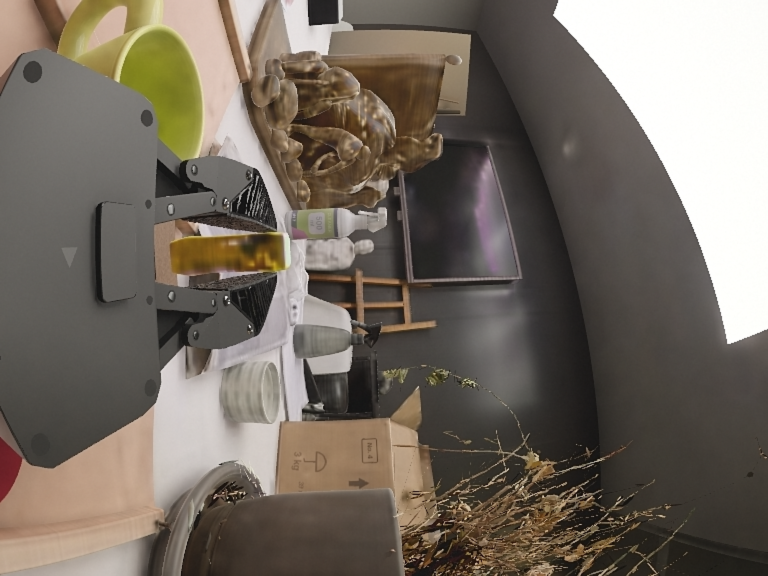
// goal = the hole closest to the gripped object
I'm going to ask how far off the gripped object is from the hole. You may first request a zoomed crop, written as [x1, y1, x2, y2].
[130, 190, 330, 390]
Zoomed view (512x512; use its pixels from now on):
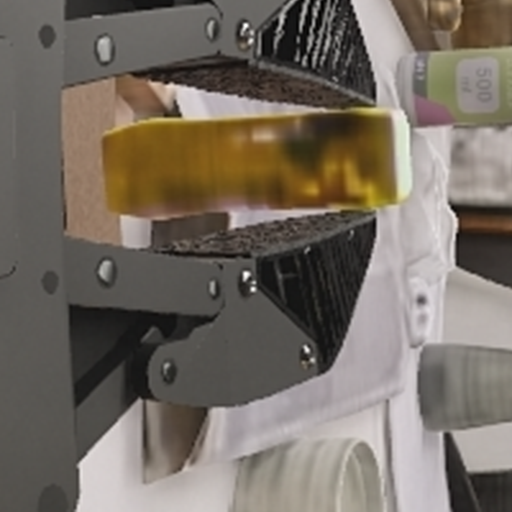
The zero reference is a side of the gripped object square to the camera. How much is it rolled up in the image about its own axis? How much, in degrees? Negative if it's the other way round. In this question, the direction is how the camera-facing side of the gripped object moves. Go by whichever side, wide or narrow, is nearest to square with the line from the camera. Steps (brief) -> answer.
Across its leading end, its midline runs from (107, 131) to (115, 212)
Square to the camera, that would run from (109, 131) to (113, 212)
So it's rolled about 4° down in the image
Final answer: -4
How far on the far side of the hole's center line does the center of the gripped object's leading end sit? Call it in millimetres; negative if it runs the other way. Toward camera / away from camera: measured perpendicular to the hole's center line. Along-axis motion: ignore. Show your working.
Leading end at (111, 172), hole at (50, 179)
Gap along the axis ≈ 21.3 mm
Pushed straight in, it lands at (53, 177)
Its miss has a component of 3.2 px away from the camera
Scale that way ≈ 1.98 px/mm
Offset = 3.2 / 1.98 = 1.6 mm
Final answer: 1.6
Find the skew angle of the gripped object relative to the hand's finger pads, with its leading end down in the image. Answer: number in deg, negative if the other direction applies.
1
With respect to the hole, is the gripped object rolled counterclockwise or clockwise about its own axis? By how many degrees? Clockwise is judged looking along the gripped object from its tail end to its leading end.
counterclockwise, 4°
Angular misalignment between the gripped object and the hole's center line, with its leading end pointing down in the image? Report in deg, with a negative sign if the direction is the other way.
-1
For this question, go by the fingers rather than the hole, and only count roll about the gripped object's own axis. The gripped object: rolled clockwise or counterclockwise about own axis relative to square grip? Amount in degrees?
counterclockwise, 5°
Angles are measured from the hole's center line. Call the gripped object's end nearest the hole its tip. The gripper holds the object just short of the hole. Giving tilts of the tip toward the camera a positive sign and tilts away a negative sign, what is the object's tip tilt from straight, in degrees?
-11°
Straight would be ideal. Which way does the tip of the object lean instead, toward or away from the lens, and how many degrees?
Away from the lens, 11°
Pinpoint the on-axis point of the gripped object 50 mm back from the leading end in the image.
(251, 163)
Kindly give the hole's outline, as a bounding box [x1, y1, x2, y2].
[33, 124, 67, 237]
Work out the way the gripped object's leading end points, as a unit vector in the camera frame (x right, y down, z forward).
[-0.99, 0.00, 0.14]
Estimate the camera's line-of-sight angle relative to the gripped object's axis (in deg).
46°
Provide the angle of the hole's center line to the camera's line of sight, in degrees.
53°
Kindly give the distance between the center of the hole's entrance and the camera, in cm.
26.3 cm
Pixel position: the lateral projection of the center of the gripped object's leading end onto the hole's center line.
(108, 174)
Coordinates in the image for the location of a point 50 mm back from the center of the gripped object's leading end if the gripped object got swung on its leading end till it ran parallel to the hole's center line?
(268, 160)
